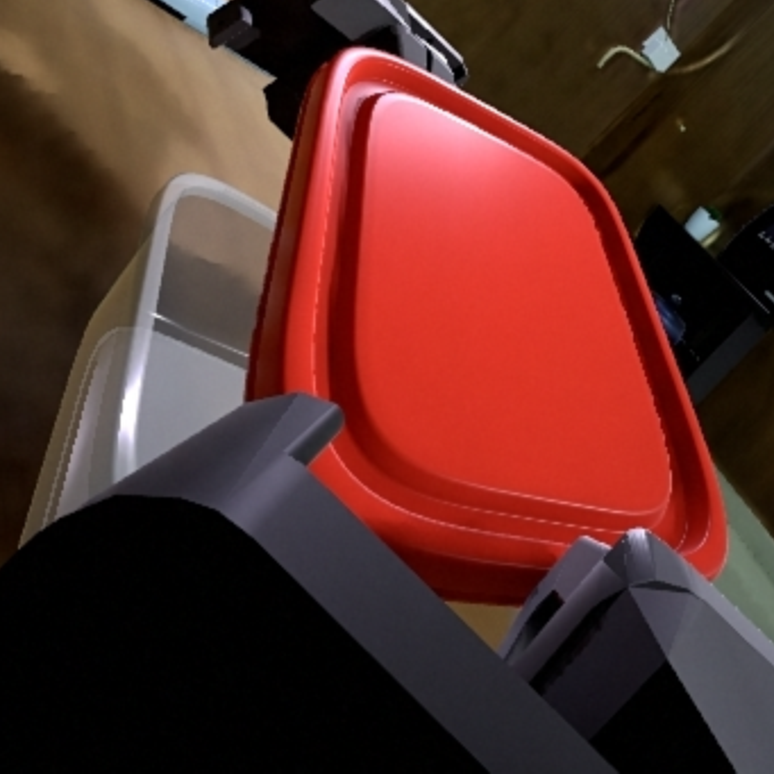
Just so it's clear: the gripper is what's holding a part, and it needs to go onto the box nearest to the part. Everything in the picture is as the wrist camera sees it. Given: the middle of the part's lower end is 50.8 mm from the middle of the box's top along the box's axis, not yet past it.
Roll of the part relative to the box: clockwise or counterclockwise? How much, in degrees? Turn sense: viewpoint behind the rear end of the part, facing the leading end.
clockwise, 1.1°
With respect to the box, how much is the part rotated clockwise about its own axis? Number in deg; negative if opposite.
1.1
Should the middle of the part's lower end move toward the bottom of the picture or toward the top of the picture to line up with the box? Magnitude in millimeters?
up, 10.3 mm
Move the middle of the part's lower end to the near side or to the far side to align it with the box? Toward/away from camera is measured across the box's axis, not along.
far side
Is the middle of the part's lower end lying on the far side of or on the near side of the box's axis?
near side
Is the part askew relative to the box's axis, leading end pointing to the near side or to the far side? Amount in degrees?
far side, 20.4°
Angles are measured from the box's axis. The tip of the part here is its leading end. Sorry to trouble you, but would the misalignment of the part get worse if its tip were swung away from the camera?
Yes
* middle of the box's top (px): (341, 380)
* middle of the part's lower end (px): (495, 281)
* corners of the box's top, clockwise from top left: (169, 144), (429, 305), (572, 696), (72, 611)
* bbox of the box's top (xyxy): [72, 144, 572, 696]
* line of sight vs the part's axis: 56.2°
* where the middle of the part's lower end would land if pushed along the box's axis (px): (360, 414)
